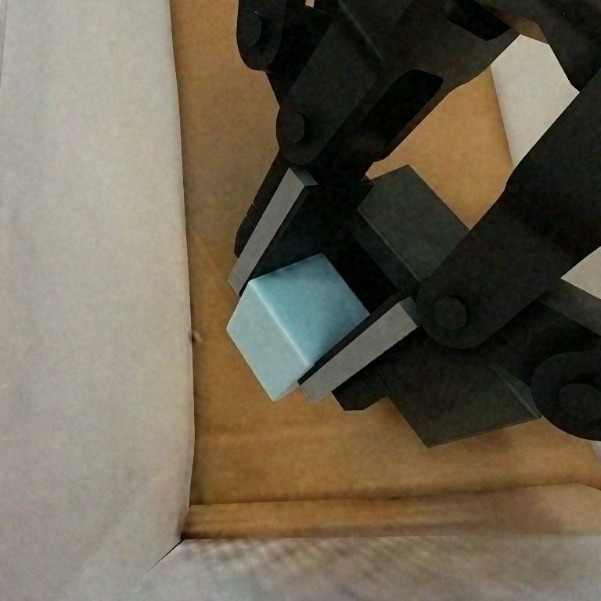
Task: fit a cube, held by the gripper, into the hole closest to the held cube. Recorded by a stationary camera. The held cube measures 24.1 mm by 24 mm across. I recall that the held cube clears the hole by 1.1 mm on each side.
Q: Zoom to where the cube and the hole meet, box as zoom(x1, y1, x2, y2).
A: zoom(140, 150, 430, 440)
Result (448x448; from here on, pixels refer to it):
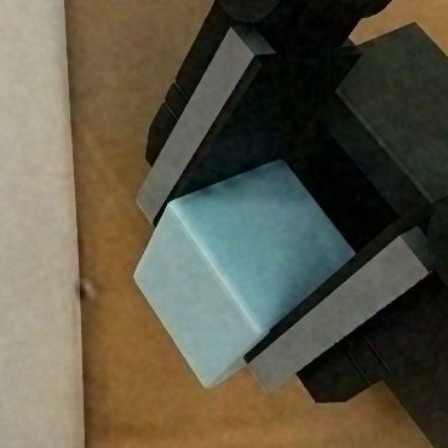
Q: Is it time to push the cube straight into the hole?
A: Not yet. Tilt the cube's back end 3.0° down in the image and 6.6° away from the camera, pivoting on its leading end. Shift the cube 4.6 mm toward the camera. Then push it straight in.
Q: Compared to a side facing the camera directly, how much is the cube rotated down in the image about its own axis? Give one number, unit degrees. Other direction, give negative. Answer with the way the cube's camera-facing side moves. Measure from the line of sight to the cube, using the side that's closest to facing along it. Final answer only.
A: -14.3
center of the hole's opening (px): [336, 220]
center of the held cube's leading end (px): [294, 247]
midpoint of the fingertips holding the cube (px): [258, 255]
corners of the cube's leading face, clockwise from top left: [283, 154], [372, 268], [304, 329], [233, 229]
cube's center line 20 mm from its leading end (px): [207, 292]
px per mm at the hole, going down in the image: 5.7
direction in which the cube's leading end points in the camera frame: [0.74, -0.34, 0.58]
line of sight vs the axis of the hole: 52.9°
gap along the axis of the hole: 7.4 mm
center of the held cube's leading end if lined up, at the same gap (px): [306, 238]
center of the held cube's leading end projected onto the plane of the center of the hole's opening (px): [323, 229]
